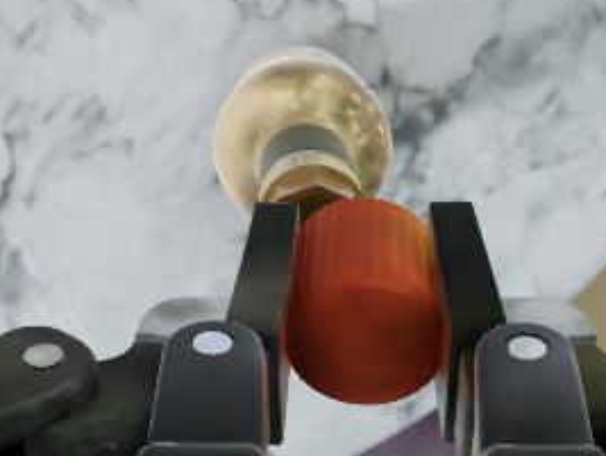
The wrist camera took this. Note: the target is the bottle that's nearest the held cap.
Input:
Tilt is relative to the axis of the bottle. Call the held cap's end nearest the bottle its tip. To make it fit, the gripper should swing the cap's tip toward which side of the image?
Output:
Left
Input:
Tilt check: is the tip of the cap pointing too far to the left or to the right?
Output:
right
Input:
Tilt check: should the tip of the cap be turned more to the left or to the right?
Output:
left
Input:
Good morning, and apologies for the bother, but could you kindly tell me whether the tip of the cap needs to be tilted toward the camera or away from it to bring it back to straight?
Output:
Away
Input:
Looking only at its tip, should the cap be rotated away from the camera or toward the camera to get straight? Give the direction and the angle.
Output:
Away from the camera, 13°
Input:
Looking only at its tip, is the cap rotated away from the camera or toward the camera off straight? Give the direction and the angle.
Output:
Toward the camera, 13°
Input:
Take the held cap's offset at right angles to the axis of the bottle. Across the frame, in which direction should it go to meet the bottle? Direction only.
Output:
left
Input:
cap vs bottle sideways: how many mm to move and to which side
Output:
7.0 mm, left
